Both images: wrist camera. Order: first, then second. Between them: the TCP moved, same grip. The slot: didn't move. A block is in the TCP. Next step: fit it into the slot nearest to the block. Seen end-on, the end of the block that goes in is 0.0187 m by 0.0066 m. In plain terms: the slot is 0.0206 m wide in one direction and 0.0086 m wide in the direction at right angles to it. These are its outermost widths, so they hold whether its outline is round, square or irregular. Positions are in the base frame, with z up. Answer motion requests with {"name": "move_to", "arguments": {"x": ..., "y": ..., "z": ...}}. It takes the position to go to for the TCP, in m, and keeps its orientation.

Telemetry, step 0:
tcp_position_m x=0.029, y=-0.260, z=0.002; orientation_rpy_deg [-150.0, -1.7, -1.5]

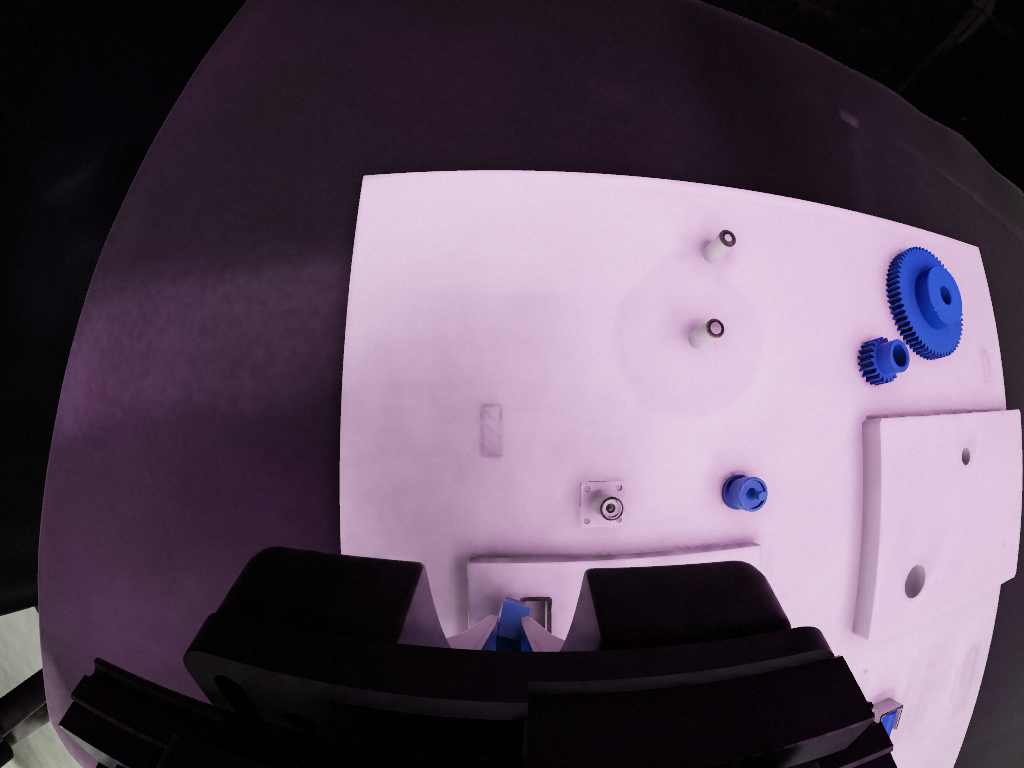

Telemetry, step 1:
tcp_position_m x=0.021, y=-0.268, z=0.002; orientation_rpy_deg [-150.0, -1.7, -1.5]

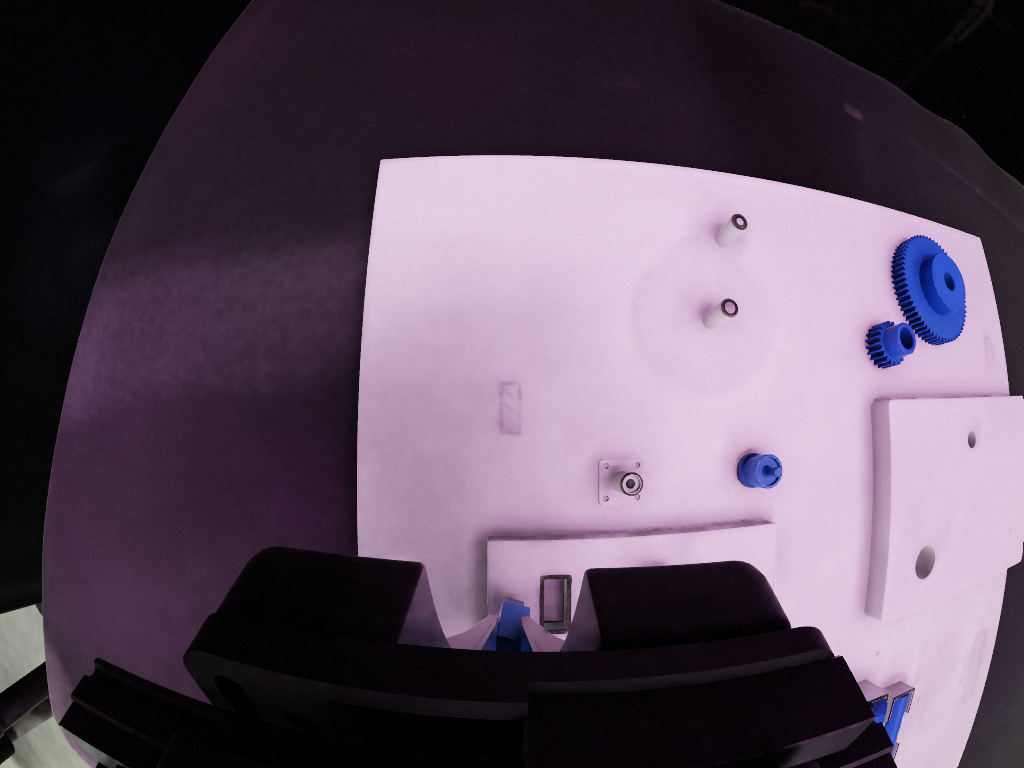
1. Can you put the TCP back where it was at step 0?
{"name": "move_to", "arguments": {"x": 0.029, "y": -0.260, "z": 0.002}}
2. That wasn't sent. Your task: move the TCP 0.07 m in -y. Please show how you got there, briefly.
Now at x=0.021, y=-0.268, z=0.002
Move by x=0.000, y=-0.070, z=0.000
x: 0.021 + 0.000 = 0.021
y: -0.268 - 0.070 = -0.338
z: 0.002 + 0.000 = 0.002
Answer: {"name": "move_to", "arguments": {"x": 0.021, "y": -0.338, "z": 0.002}}
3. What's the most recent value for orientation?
[-150.0, -1.7, -1.5]
